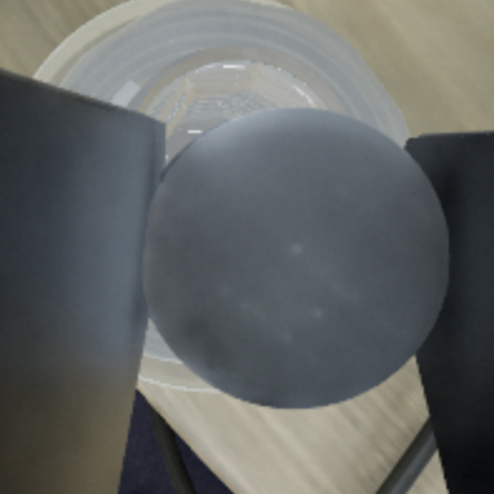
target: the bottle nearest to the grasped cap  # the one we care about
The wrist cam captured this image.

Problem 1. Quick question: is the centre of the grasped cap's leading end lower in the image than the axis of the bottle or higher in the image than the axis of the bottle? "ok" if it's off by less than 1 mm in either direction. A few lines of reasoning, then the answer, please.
Lower end at (285, 254), bottle at (243, 157)
Gap along the axis ≈ 8.0 mm
Pushed straight on, it lands at (276, 252)
Its miss has a component of 94.3 px down in the image
Scale that way ≈ 9.15 px/mm
Offset = 94.3 / 9.15 = 10.3 mm
Final answer: Lower
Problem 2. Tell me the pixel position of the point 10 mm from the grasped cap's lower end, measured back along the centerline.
(297, 258)
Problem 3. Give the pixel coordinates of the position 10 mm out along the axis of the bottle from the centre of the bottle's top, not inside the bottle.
(249, 148)
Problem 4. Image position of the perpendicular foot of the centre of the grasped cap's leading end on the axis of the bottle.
(248, 150)
